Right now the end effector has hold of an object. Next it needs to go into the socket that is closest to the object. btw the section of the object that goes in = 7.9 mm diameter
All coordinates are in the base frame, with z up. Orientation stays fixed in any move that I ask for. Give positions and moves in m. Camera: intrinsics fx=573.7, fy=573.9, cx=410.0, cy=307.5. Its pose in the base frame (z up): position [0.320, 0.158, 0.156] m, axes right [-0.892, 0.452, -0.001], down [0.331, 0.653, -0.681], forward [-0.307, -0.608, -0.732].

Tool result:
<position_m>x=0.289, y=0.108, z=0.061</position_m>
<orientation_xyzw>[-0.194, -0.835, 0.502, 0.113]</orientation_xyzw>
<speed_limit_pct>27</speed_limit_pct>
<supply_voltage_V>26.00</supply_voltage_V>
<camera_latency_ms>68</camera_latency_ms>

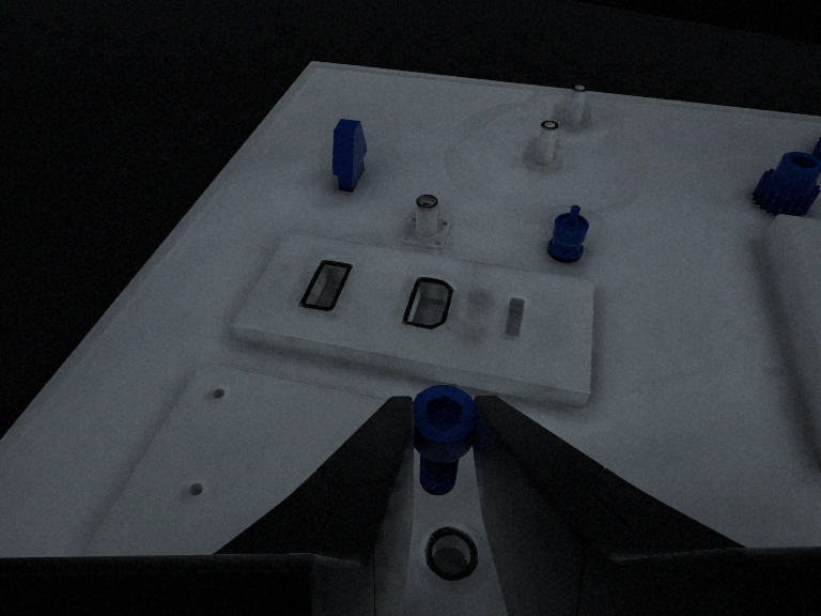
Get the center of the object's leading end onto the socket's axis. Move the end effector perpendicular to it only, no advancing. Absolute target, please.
x=0.289, y=0.116, z=0.061

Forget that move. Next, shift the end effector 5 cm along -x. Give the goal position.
x=0.239, y=0.108, z=0.061
